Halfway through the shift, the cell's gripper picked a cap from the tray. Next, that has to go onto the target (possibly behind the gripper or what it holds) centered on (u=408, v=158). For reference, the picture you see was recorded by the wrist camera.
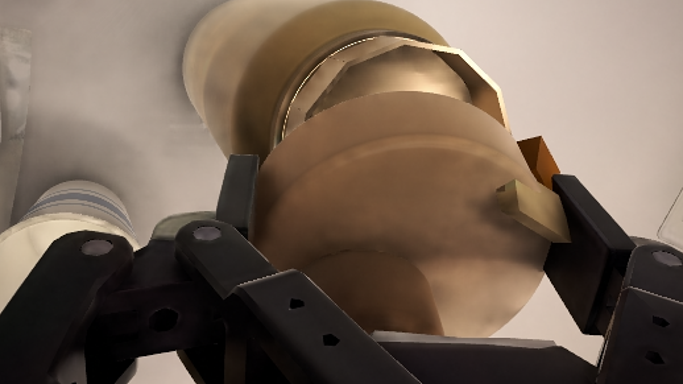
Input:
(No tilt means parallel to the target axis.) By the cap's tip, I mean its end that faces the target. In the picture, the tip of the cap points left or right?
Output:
right
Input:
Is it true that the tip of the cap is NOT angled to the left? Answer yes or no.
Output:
yes
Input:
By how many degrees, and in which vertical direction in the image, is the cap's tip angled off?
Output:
19° up
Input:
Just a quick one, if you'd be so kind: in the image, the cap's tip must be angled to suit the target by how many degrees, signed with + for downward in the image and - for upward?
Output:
+19°
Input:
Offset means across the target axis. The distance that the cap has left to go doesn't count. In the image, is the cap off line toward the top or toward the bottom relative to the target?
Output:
Toward the bottom
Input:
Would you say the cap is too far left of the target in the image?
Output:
Yes
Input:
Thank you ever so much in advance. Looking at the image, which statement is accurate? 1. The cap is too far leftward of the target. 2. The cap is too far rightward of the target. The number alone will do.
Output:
1
